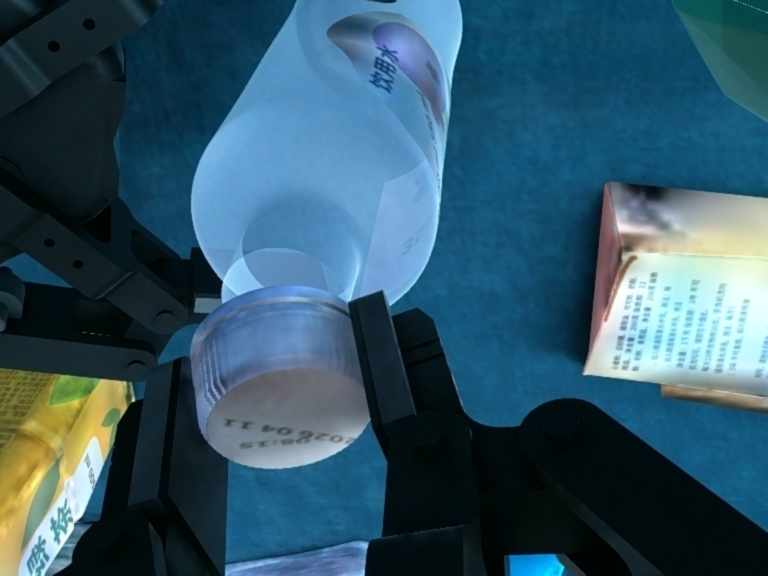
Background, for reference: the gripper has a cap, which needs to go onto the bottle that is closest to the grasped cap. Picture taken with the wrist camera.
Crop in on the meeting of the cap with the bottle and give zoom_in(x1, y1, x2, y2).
zoom_in(110, 200, 430, 520)
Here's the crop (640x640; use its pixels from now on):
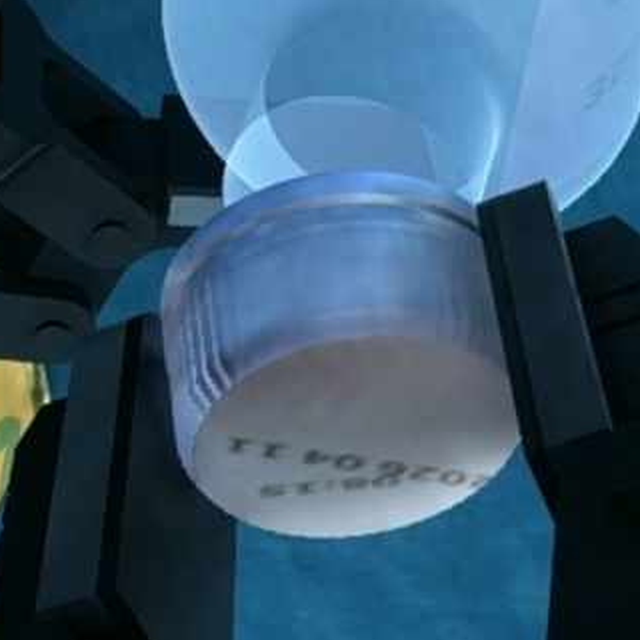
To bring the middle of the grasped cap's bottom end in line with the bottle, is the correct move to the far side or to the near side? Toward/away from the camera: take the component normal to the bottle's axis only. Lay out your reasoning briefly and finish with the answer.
Leading end at (337, 292), bottle at (348, 205)
Gap along the axis ≈ 8.7 mm
Pushed straight on, it lands at (355, 240)
Its miss has a component of 30.3 px to the far side
Scale that way ≈ 8.21 px/mm
Offset = 30.3 / 8.21 = 3.7 mm
So: Near side
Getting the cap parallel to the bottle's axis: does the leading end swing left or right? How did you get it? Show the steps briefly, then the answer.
Leading end at (337, 292)
10 mm back along its center line: (350, 374)
If it were straight, that would be at (314, 357)
The difference has a component of 39.7 px right
At about 11.02 px/mm, that's 39.7 / 11.02 = 3.6 mm
Its rear end leans asin(3.6 / 10) = 21° that way, so its leading end points left
So: Right
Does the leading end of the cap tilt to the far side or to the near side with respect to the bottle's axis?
Near side
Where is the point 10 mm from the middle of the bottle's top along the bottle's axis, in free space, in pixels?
(326, 264)
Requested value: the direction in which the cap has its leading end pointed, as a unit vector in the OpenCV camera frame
[-0.20, -0.71, 0.68]
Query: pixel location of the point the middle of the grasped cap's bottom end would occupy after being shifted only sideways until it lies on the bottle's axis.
(329, 256)
